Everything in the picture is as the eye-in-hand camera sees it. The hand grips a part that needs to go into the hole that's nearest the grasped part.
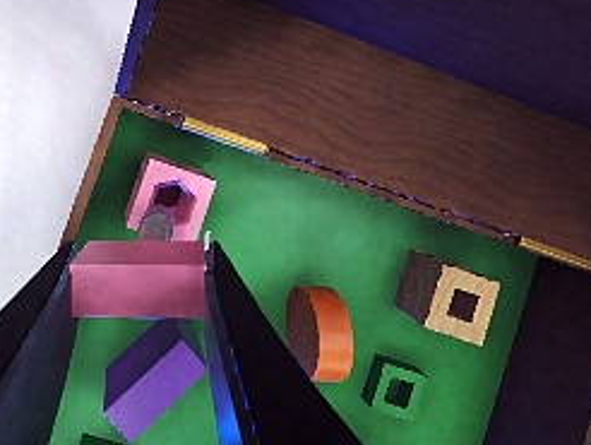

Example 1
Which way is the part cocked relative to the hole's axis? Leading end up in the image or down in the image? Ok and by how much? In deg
1° down

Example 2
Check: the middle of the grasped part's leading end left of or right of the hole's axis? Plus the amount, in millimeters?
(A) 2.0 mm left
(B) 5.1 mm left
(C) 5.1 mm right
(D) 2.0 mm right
B

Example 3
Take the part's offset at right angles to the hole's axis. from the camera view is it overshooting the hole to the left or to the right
to the left

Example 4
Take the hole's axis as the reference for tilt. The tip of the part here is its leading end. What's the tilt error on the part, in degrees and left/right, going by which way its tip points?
9° right

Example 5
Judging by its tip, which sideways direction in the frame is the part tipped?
Right

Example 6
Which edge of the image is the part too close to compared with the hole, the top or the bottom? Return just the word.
bottom

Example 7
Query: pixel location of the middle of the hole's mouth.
[171, 204]

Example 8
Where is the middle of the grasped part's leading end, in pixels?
[158, 220]

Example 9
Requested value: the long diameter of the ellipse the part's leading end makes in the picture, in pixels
32

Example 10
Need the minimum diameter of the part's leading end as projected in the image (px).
32

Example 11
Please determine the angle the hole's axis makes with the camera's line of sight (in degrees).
14

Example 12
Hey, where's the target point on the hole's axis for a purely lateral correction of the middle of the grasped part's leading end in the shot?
[172, 205]

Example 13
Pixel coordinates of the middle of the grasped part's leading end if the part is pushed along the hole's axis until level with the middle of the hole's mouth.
[157, 219]
